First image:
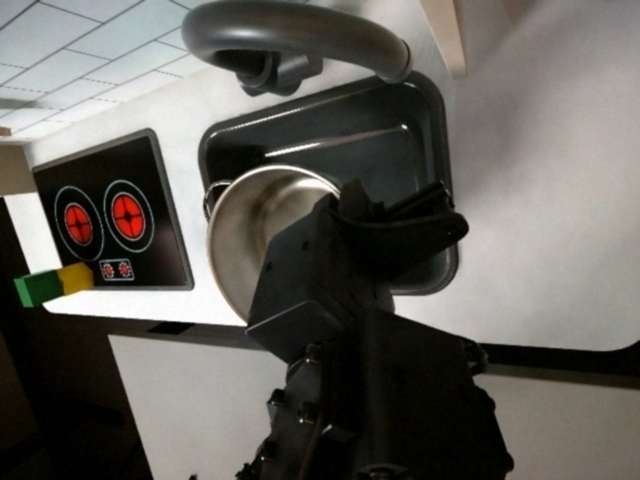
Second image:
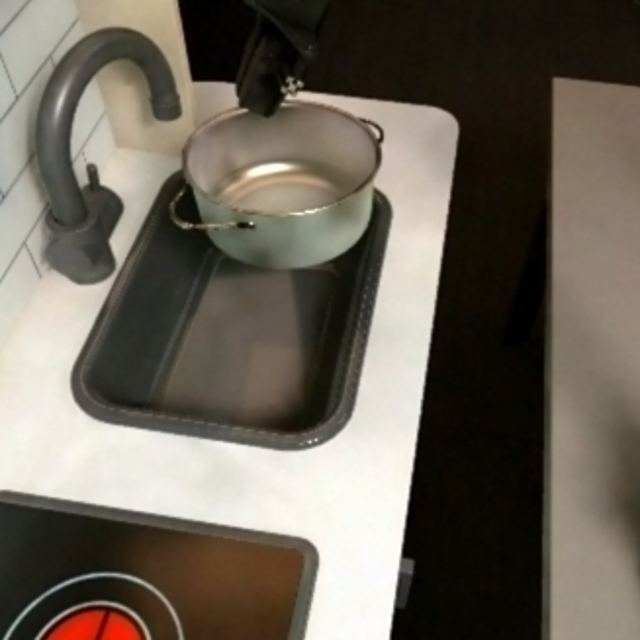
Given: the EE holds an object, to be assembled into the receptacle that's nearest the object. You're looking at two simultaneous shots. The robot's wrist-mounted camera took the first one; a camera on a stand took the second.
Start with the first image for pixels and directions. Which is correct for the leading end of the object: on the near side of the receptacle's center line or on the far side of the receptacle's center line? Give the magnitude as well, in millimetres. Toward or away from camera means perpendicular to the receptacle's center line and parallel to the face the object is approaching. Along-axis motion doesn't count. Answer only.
near side, 14 mm

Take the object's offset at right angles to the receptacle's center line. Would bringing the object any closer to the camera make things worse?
Yes

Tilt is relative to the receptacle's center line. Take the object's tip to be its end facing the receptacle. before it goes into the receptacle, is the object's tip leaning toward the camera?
no

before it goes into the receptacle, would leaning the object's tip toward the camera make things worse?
no
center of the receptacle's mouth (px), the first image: (308, 203)
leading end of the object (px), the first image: (313, 241)
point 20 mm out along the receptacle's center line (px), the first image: (297, 207)
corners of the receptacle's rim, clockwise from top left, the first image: (197, 137), (428, 72), (450, 288), (231, 287)
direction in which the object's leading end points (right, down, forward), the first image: [0.37, -0.21, 0.90]
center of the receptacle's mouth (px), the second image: (246, 282)
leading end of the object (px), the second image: (287, 220)
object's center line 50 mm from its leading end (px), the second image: (282, 154)
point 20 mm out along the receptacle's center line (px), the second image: (243, 261)
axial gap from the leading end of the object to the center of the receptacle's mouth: 42 mm
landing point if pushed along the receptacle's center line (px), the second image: (290, 265)
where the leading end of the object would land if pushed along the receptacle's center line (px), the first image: (334, 230)
